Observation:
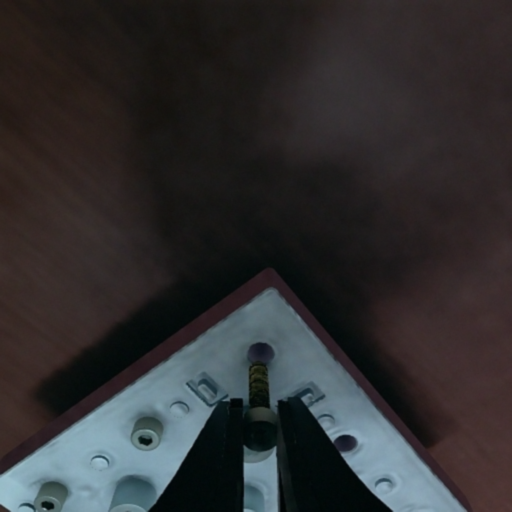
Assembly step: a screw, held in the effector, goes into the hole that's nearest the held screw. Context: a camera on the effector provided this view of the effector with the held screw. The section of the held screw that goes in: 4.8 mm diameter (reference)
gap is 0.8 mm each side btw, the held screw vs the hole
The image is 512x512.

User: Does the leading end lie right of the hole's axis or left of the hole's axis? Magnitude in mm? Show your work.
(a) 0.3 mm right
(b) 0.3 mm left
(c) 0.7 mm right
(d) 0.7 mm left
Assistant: Leading end at (257, 366), hole at (260, 353)
Gap along the axis ≈ 0.8 mm
Pushed straight in, it lands at (257, 364)
Its miss has a component of 2.9 px left
Scale that way ≈ 3.88 px/mm
Offset = 2.9 / 3.88 = 0.7 mm
Answer: d
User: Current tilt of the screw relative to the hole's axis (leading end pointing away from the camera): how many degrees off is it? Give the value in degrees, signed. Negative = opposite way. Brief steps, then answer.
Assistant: If it were straight, the screw would be seen about 37° from end-on
It's seen about 35° from end-on
Its back end leans 37 - 35 = 2° closer to the camera, so its leading end points farther from the camera
Answer: +2
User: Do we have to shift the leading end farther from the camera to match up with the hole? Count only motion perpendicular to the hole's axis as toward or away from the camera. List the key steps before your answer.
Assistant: Leading end at (257, 366), hole at (260, 353)
Gap along the axis ≈ 0.8 mm
Pushed straight in, it lands at (257, 364)
Its miss has a component of 10.9 px farther from the camera
Scale that way ≈ 3.21 px/mm
Offset = 10.9 / 3.21 = 3.4 mm
Answer: no
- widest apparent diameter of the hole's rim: 26 px
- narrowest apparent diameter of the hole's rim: 21 px
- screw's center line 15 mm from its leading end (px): (259, 405)
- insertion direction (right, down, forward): [-0.01, -0.39, 0.92]
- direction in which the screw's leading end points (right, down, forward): [-0.02, -0.35, 0.94]
